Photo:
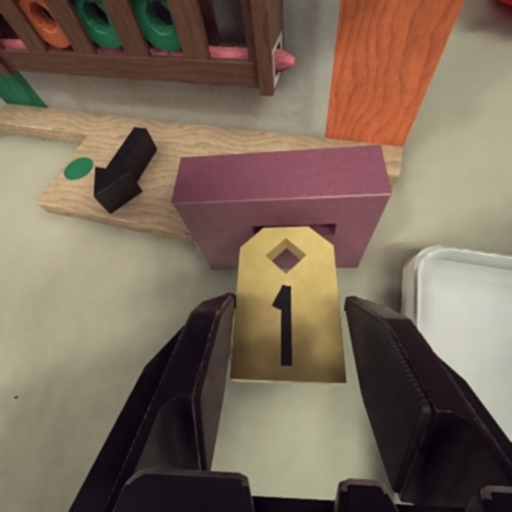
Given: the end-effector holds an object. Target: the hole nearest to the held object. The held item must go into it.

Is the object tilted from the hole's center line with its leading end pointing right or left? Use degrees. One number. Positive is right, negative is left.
0

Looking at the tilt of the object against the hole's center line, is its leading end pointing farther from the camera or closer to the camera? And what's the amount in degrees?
0°

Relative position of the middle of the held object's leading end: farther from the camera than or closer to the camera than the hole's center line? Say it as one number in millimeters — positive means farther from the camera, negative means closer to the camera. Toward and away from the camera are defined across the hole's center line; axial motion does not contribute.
-10.6

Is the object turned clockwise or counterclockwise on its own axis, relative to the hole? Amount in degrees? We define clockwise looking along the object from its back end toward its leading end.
0°

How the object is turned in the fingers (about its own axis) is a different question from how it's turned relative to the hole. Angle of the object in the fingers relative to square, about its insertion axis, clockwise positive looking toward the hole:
-6°

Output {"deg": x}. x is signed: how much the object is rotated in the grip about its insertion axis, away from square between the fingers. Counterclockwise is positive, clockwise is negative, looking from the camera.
{"deg": 6}

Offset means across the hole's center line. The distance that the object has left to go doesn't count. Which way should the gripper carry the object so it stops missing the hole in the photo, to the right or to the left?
It should carry it to the right.
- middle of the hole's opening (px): [293, 230]
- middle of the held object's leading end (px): [286, 232]
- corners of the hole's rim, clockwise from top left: [251, 226], [336, 223], [334, 235], [253, 237]
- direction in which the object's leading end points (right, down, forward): [0.04, -0.88, 0.47]
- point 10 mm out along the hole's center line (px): [293, 249]
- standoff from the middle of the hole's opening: 7.4 mm
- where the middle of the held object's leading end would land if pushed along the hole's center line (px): [285, 217]
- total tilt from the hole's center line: 0°
